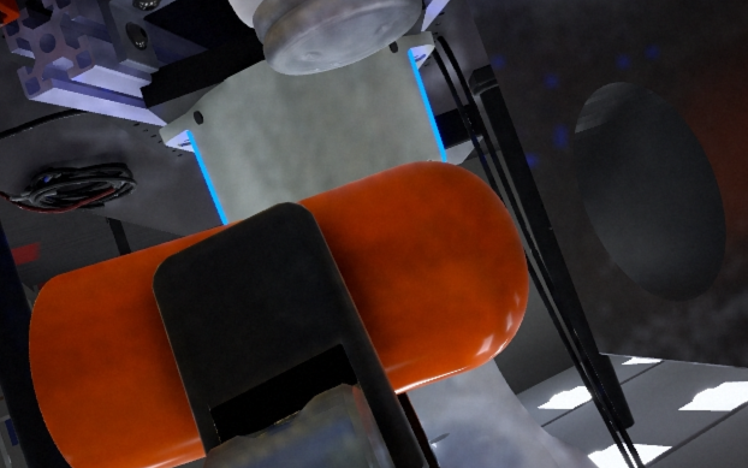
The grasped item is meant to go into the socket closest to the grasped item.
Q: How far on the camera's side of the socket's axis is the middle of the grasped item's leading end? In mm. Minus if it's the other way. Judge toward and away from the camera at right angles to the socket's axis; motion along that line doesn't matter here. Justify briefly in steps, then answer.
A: Leading end at (518, 236), socket at (639, 193)
Gap along the axis ≈ 22.6 mm
Pushed straight in, it lands at (649, 188)
Its miss has a component of 11.0 px toward the camera
Scale that way ≈ 3.69 px/mm
Offset = 11.0 / 3.69 = 3.0 mm
Final answer: 3.0
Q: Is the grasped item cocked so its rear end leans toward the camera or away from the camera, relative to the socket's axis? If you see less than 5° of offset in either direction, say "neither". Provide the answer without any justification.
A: away
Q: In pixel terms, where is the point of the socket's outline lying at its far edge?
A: (586, 212)
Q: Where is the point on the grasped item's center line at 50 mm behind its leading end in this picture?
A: (201, 345)
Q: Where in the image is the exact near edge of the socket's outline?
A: (711, 166)
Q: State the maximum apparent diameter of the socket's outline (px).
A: 231 px
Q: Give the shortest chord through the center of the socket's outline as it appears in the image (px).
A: 132 px
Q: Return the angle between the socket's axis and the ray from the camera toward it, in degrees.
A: 58°
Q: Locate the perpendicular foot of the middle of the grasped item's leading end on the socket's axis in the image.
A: (511, 241)
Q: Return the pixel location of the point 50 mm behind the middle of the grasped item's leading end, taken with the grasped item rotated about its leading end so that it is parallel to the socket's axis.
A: (185, 360)
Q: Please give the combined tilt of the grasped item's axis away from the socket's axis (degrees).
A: 16°
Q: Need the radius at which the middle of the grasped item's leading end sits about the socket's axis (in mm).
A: 3.0 mm
